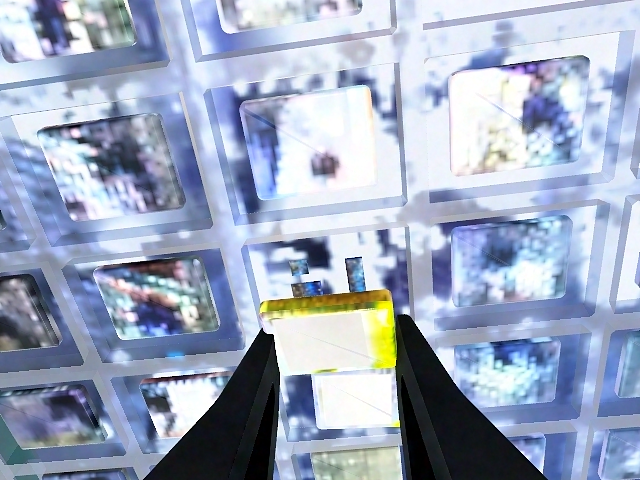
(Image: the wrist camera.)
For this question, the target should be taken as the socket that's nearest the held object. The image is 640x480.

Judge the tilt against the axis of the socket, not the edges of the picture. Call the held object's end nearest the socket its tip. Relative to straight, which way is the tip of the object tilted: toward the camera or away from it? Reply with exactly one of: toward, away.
toward
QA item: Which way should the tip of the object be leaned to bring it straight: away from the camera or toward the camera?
The tip should be leaned 13° away from the camera.
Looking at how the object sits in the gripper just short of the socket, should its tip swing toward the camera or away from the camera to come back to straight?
Its tip should swing 13° away from the camera.
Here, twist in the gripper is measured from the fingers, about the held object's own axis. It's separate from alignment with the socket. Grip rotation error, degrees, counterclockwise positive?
+7°
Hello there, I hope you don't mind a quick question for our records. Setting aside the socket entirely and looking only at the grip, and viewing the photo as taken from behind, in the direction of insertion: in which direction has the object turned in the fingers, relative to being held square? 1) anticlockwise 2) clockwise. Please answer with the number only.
1
